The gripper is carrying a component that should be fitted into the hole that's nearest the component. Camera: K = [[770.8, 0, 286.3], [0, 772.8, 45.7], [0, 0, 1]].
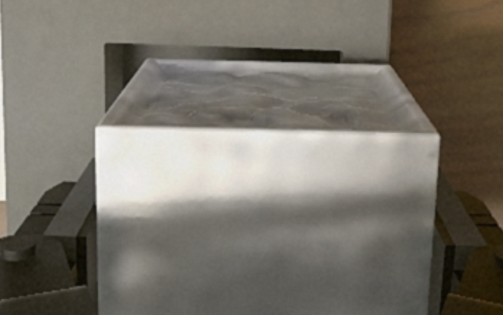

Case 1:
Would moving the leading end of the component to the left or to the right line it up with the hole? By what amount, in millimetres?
10.8 mm left

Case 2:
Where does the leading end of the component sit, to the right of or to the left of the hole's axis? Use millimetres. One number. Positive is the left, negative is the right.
-10.8

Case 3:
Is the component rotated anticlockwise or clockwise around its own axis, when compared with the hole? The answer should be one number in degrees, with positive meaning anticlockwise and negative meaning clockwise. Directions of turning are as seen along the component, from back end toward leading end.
0

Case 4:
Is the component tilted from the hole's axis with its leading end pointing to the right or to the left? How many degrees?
4° left

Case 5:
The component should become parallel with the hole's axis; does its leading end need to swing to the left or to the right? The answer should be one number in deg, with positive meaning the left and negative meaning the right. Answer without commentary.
-4

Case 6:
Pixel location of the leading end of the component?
[265, 172]

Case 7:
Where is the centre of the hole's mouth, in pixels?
[221, 157]

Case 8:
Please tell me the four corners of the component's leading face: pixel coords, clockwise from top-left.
[145, 57], [391, 64], [378, 280], [146, 275]

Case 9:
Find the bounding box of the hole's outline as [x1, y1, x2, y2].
[104, 42, 343, 268]

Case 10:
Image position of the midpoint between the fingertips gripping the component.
[265, 214]

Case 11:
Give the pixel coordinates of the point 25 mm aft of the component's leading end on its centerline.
[265, 218]

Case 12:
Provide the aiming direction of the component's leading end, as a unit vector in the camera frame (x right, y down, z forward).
[-0.02, -0.19, 0.98]

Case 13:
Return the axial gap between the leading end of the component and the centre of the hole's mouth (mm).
8.2

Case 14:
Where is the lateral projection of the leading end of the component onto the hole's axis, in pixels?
[217, 168]
